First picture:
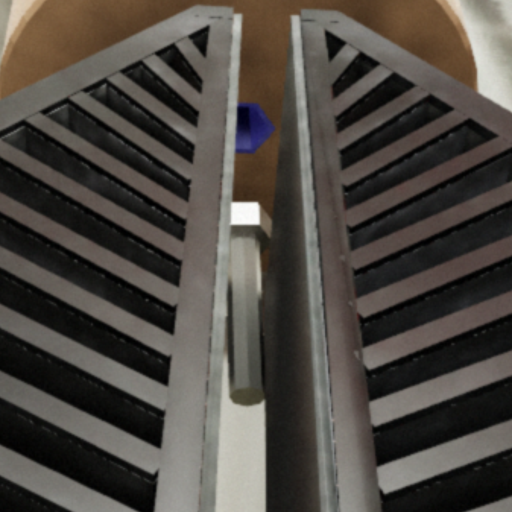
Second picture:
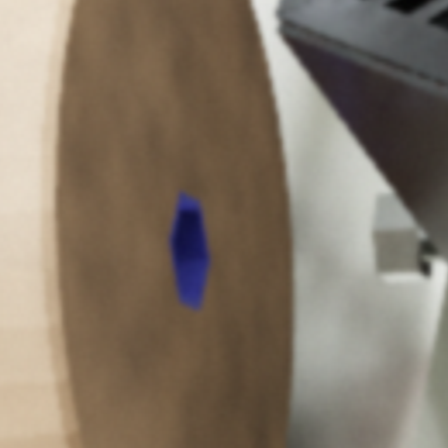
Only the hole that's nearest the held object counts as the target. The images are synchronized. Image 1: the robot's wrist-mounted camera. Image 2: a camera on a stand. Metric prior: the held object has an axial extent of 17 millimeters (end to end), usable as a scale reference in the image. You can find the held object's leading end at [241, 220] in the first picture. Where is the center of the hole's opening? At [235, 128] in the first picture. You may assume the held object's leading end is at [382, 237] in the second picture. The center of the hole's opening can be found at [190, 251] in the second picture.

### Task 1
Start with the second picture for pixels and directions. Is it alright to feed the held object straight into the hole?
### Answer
Yes. It's lined up and straight, so guide it straight in.
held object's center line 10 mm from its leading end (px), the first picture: [244, 318]
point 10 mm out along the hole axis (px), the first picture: [238, 210]
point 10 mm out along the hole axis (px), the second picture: [361, 242]
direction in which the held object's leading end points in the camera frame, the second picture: [-0.96, 0.04, 0.27]
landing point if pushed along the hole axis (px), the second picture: [190, 248]
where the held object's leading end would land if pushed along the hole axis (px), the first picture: [237, 128]
